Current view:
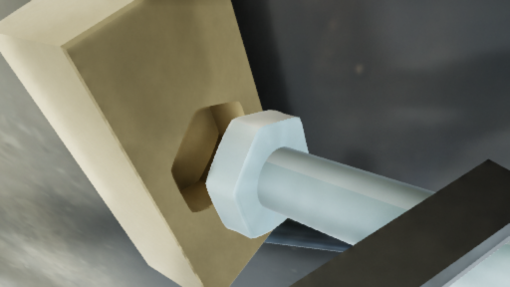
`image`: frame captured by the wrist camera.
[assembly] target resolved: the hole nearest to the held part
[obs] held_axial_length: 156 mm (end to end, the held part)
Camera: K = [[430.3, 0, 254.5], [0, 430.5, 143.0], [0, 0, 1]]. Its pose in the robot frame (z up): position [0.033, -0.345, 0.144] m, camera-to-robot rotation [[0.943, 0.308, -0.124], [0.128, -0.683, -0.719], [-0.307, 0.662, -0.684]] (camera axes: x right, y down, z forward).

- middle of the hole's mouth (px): (216, 156)
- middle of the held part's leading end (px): (244, 165)
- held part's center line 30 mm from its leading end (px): (335, 198)
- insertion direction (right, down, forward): [-0.78, -0.24, 0.58]
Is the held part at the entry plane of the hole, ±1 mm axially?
no
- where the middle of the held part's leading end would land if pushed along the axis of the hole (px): (186, 145)
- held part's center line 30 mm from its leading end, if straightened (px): (336, 198)
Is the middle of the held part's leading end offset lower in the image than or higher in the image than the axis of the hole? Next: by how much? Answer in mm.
higher, 0.1 mm
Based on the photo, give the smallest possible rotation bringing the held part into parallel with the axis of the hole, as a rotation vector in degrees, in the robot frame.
[0, 1, -1]
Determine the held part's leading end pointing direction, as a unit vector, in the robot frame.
[-0.87, -0.36, -0.33]
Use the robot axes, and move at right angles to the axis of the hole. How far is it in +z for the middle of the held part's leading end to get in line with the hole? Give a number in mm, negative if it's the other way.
-8.7
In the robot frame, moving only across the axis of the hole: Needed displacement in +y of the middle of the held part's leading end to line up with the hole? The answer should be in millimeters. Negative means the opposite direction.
-10.7
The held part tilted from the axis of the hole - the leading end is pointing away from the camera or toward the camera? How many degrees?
away, 1.0°
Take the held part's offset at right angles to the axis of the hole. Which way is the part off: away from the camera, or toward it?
toward
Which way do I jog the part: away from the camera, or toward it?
away
